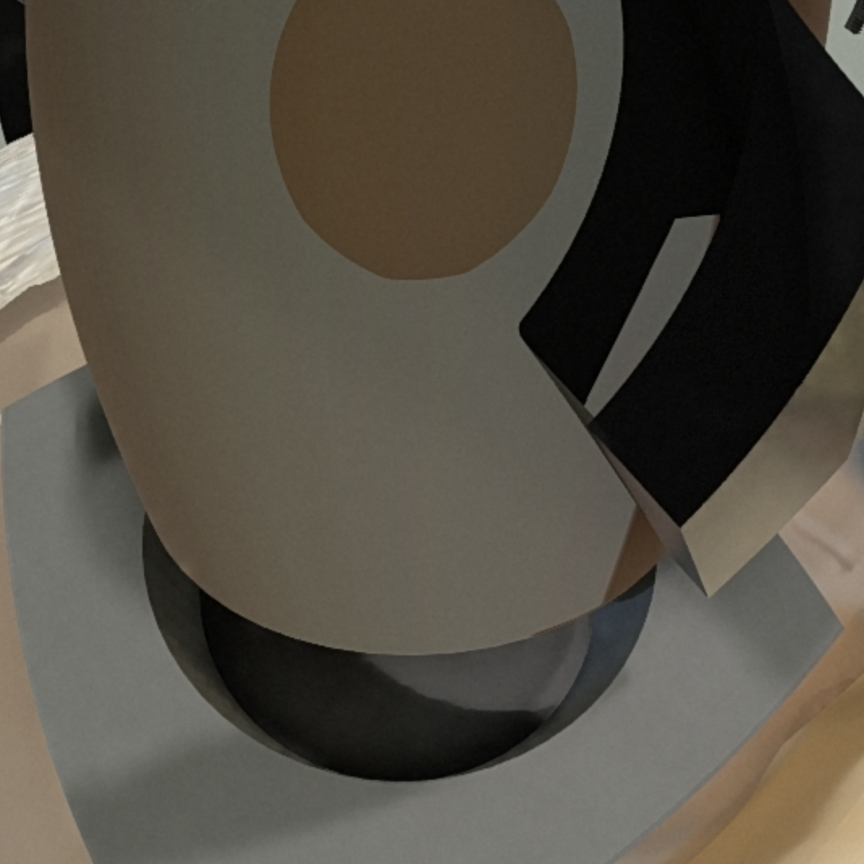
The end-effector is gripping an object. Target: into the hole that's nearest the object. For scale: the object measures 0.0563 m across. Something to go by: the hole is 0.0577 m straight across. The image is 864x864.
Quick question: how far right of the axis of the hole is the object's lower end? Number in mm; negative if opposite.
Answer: 1

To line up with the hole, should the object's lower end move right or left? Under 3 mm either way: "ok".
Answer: ok

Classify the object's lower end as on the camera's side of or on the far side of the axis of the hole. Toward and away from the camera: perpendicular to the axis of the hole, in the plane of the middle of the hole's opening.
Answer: far side

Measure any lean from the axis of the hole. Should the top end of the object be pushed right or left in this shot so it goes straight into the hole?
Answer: Right.

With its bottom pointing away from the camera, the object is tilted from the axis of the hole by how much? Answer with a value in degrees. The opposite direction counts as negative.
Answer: -13

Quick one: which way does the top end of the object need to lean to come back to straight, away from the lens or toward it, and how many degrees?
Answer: Toward the lens, 13°
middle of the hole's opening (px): (402, 494)
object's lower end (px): (420, 409)
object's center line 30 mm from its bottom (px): (423, 100)
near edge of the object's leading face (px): (395, 663)
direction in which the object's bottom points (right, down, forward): [-0.07, 0.67, 0.74]
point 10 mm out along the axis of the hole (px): (406, 437)
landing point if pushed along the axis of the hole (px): (416, 447)
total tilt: 15°
